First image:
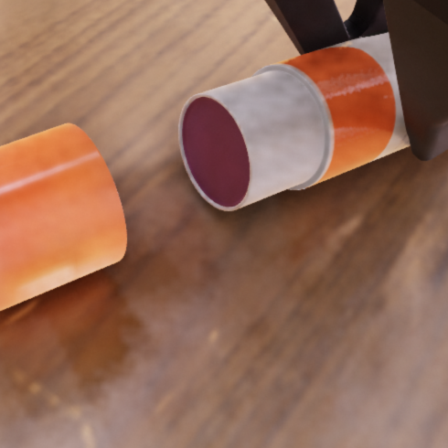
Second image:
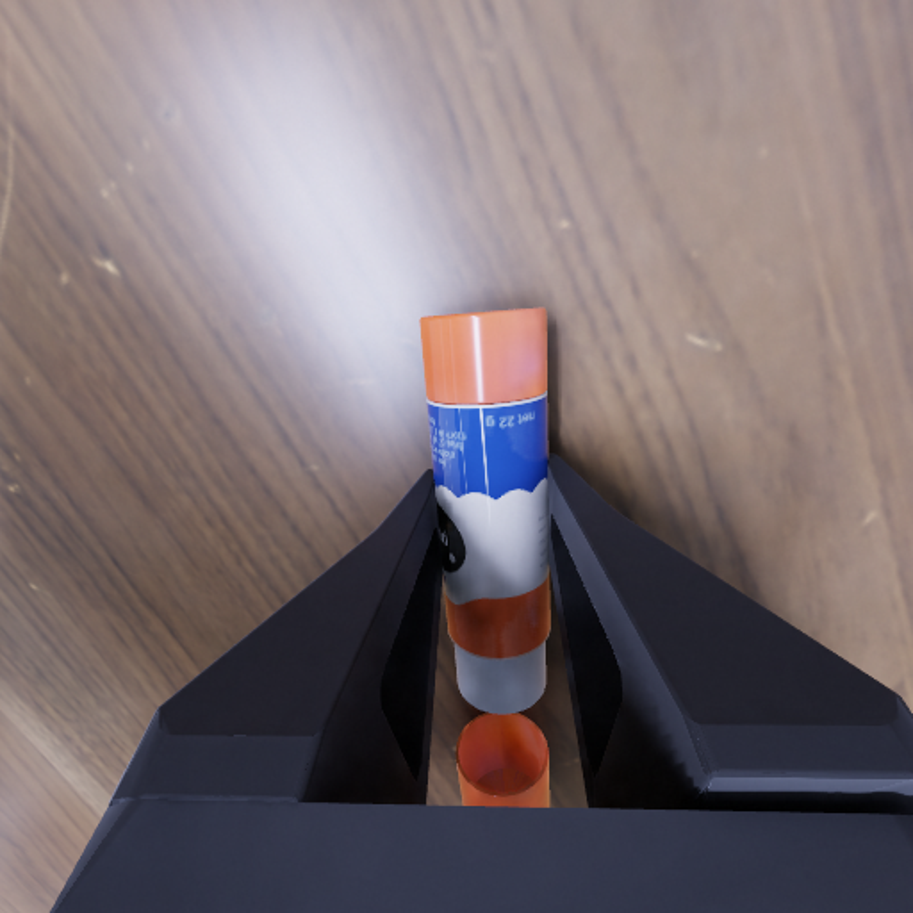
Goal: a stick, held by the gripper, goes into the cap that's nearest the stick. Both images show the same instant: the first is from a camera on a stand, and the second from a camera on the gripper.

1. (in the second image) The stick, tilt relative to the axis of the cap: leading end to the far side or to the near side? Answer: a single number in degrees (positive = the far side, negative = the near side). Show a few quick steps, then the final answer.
Leading end at [501, 677]
50 mm back along its center line: [492, 511]
If it were straight, that would be at [487, 512]
The difference has a component of 0.8 px to the far side
At about 1.77 px/mm, that's 0.8 / 1.77 = 0.5 mm
Its back end leans asin(0.5 / 50) = 1° that way, so its leading end points to the near side
So: -1
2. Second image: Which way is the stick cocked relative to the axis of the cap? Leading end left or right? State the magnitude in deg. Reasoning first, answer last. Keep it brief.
Leading end at [501, 677]
50 mm back along its center line: [492, 511]
If it were straight, that would be at [487, 512]
The difference has a component of 4.9 px right
At about 4.14 px/mm, that's 4.9 / 4.14 = 1.2 mm
Its back end leans asin(1.2 / 50) = 1° that way, so its leading end points left
So: left, 1°
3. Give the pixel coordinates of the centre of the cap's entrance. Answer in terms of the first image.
[90, 194]
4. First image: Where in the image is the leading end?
[211, 154]
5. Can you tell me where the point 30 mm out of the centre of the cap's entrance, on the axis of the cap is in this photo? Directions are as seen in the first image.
[219, 144]
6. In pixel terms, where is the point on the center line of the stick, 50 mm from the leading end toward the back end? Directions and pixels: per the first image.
[391, 90]
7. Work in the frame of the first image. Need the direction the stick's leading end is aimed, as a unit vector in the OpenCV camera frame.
[-0.89, 0.34, -0.31]
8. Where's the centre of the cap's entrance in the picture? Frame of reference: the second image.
[501, 749]
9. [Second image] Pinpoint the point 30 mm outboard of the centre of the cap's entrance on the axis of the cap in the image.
[494, 667]
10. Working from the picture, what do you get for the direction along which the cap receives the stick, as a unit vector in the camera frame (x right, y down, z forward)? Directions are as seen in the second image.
[0.10, 0.95, 0.31]
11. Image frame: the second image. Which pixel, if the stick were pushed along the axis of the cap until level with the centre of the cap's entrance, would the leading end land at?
[507, 749]
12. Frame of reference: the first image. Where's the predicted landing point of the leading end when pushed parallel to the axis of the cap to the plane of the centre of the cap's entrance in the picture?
[94, 199]
